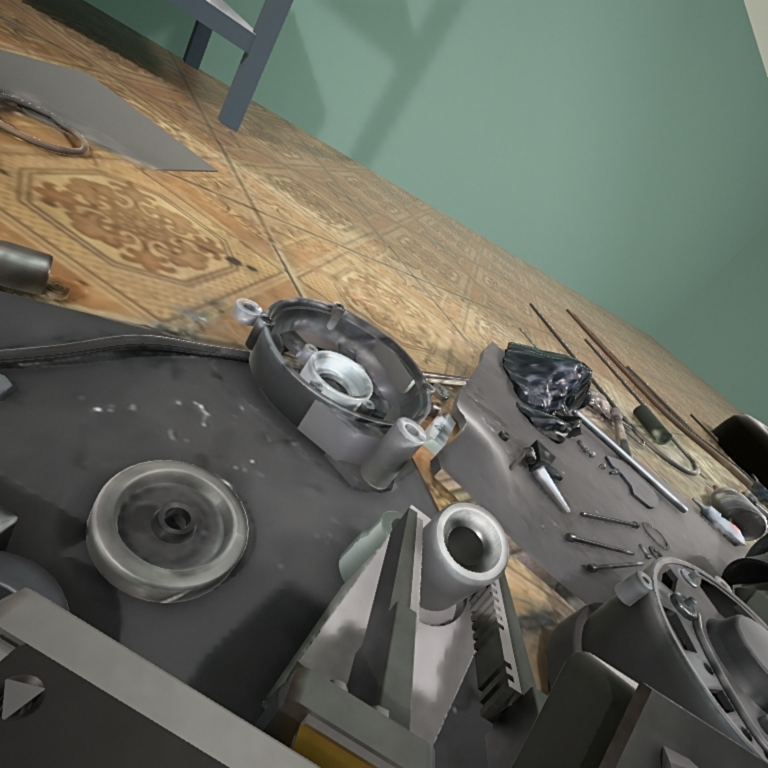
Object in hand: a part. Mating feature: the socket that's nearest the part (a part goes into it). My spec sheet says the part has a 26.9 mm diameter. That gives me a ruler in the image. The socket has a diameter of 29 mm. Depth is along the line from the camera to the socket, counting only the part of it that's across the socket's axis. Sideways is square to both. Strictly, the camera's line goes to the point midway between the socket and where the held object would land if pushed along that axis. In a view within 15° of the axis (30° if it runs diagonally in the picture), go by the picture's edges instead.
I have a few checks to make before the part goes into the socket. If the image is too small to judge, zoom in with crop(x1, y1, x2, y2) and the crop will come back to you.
crop(340, 480, 520, 660)
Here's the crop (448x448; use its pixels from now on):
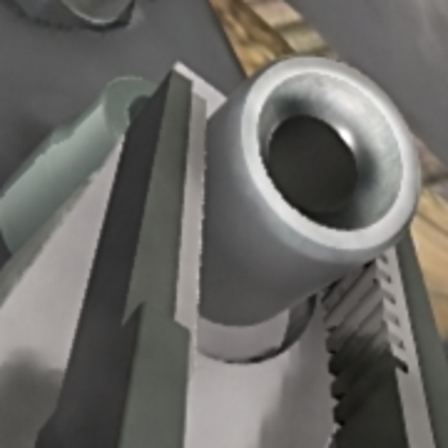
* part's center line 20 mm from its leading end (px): [282, 186]
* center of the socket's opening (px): [227, 259]
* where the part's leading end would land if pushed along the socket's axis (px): [223, 233]
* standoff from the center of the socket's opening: 1.4 mm
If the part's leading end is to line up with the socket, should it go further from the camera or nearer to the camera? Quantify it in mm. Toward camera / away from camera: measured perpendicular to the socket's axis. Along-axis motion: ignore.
2.5 mm nearer
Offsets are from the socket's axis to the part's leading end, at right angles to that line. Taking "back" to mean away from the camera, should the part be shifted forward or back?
forward
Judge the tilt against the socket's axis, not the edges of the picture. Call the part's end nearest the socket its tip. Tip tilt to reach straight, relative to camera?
2.1° toward the camera.
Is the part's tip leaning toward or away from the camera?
It's leaning away from the camera.
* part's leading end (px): [226, 229]
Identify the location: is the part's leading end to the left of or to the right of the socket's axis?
left
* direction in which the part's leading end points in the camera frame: [-0.31, 0.60, 0.74]
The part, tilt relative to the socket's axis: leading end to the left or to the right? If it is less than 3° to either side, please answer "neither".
left
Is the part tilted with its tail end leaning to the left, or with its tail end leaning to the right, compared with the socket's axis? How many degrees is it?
4.6° right
